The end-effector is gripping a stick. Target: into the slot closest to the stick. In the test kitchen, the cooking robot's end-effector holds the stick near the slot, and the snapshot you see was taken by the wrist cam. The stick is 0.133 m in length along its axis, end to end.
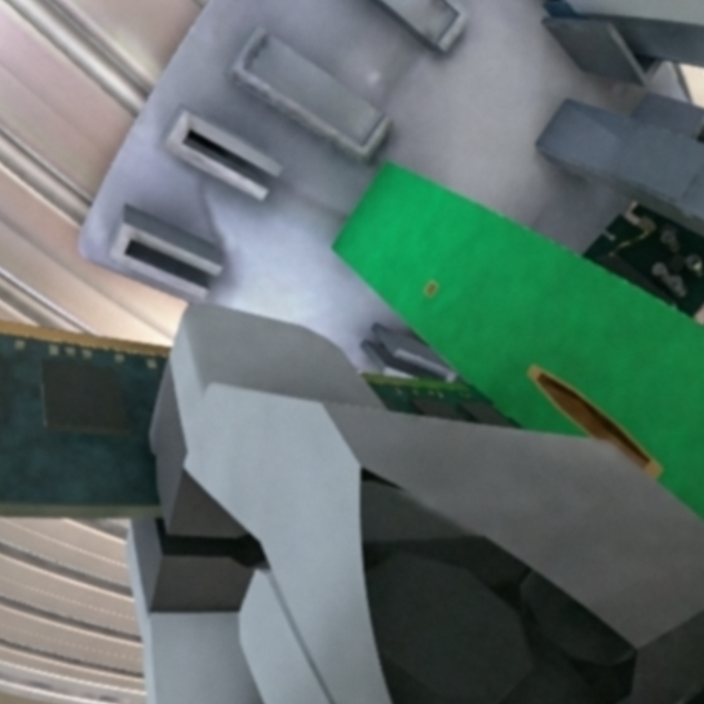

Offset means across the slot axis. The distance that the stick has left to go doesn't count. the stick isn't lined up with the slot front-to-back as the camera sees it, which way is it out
back, away from the camera
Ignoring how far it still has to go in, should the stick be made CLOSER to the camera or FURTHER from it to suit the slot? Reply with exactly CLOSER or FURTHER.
CLOSER
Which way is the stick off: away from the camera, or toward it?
away
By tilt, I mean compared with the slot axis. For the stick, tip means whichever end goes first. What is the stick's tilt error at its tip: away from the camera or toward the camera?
The tip is off by 6.3° away from the camera.
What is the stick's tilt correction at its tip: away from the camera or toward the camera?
The tip needs 6.3° toward the camera.
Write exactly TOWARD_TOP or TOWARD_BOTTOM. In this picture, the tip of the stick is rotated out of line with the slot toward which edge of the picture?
TOWARD_TOP
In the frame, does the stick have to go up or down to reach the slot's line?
It has to go up in the frame.
